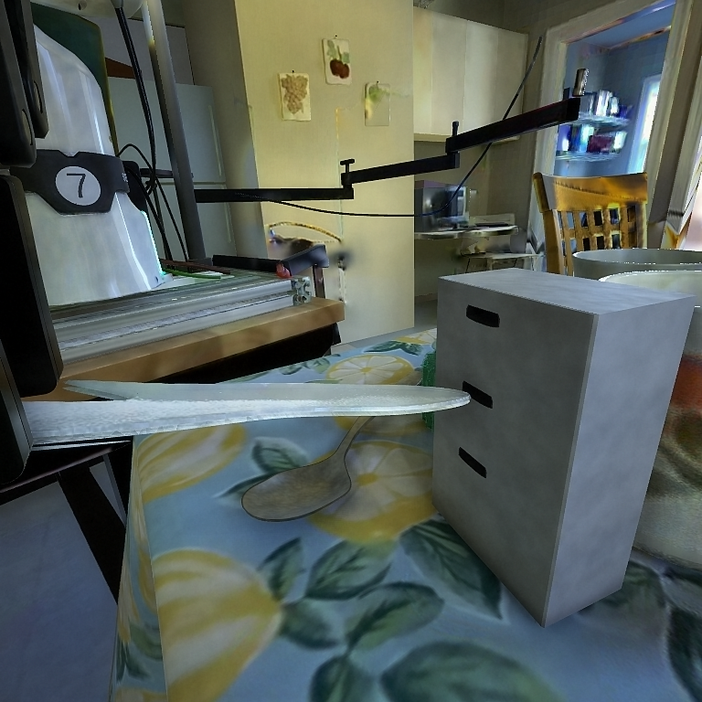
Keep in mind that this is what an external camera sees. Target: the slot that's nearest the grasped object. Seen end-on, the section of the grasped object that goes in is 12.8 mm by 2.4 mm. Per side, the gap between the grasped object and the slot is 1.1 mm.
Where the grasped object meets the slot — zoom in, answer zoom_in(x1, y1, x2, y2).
zoom_in(360, 320, 520, 480)
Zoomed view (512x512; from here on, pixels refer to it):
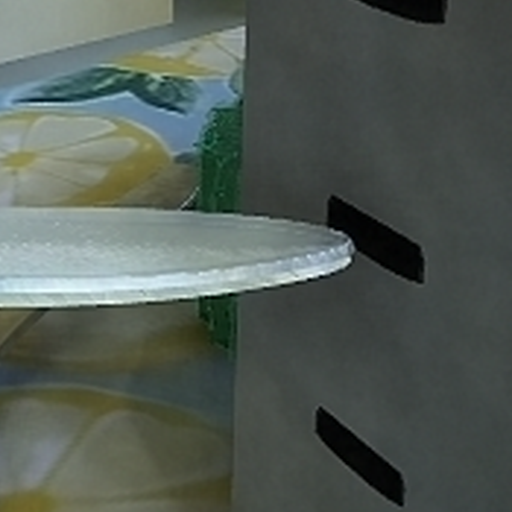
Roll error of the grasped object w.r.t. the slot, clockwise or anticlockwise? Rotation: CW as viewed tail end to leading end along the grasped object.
Clockwise
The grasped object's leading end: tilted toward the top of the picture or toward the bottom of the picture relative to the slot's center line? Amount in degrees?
Down, 7 deg
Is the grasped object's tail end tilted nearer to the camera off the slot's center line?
Yes
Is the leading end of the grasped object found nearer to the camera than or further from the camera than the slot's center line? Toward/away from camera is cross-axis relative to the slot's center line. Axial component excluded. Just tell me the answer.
Nearer
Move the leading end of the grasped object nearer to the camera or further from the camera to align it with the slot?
Further
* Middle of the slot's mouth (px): (372, 239)
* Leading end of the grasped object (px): (347, 242)
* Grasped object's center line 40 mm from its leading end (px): (62, 257)
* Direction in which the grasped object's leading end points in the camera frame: [0.81, 0.03, 0.58]
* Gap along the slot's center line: 4.4 mm
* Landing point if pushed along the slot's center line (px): (380, 234)
